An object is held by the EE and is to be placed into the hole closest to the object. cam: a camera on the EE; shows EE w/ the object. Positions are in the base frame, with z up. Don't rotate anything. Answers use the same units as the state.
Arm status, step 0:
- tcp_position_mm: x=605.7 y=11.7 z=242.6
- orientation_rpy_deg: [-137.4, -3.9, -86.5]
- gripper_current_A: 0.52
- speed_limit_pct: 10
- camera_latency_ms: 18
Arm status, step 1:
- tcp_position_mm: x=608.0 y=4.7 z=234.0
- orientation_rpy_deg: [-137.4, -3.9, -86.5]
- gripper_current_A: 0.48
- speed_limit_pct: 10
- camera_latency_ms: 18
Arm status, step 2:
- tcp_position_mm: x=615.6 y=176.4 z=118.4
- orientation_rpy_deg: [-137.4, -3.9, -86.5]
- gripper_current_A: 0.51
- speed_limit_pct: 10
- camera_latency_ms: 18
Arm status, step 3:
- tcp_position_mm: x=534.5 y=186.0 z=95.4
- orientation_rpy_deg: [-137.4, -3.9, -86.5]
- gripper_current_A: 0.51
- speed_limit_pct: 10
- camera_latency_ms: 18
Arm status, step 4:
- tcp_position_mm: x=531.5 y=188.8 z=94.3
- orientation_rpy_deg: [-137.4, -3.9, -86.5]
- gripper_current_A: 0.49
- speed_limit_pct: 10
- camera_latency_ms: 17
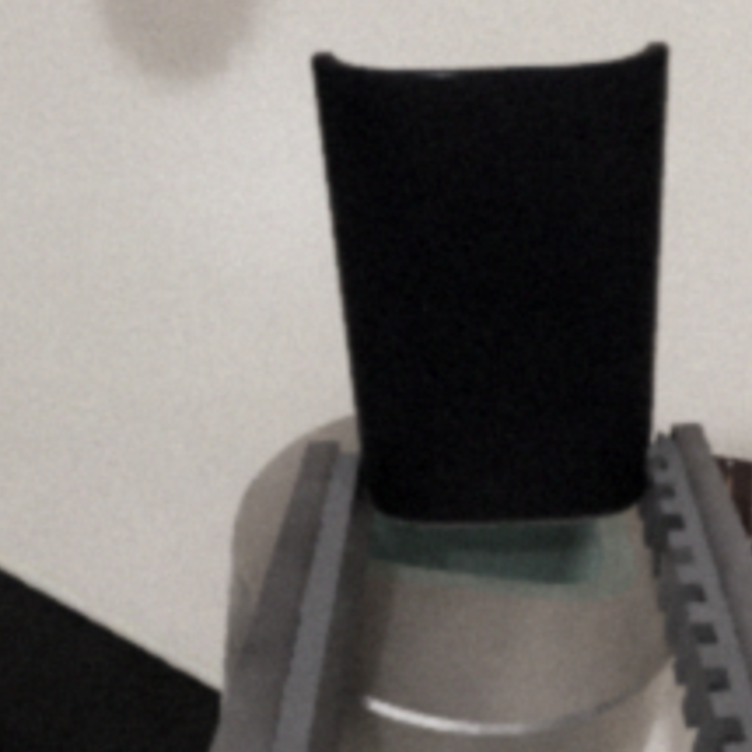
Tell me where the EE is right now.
x=531.5 y=188.8 z=94.3
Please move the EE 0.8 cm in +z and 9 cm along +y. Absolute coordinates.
x=531.5 y=278.8 z=102.3
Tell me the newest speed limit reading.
10%
